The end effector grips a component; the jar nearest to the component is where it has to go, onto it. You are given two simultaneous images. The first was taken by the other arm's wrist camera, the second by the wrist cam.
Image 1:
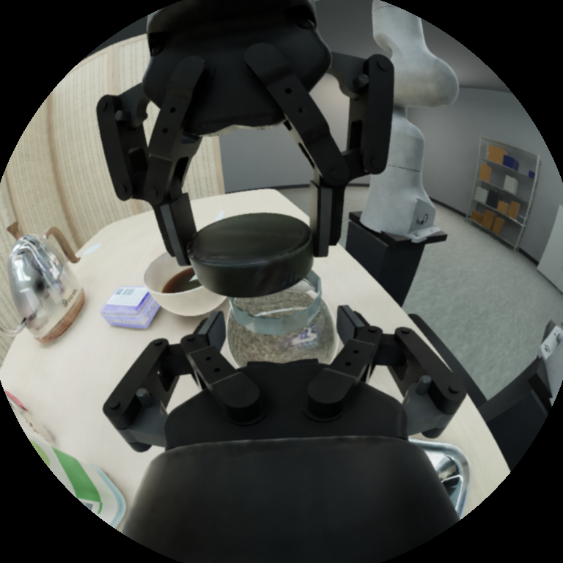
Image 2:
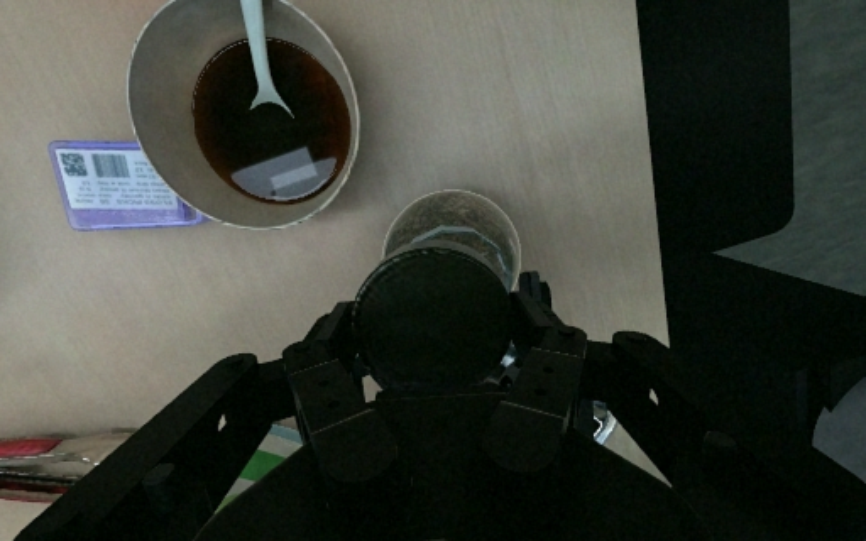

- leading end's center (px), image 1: (253, 259)
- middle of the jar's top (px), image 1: (274, 283)
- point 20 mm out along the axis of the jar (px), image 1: (272, 256)
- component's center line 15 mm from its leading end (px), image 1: (250, 235)
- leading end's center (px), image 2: (434, 311)
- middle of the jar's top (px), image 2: (453, 289)
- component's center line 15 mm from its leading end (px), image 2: (435, 326)
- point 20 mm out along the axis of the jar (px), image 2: (456, 303)
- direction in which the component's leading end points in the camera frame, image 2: [-0.03, -0.28, 0.96]
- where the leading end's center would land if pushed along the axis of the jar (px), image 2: (433, 295)
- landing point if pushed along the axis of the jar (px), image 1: (257, 287)

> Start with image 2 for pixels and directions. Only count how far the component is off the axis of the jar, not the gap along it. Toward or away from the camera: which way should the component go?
Toward the camera

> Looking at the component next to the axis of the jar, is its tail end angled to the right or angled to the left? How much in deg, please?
0°

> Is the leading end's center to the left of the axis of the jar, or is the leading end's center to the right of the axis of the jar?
left
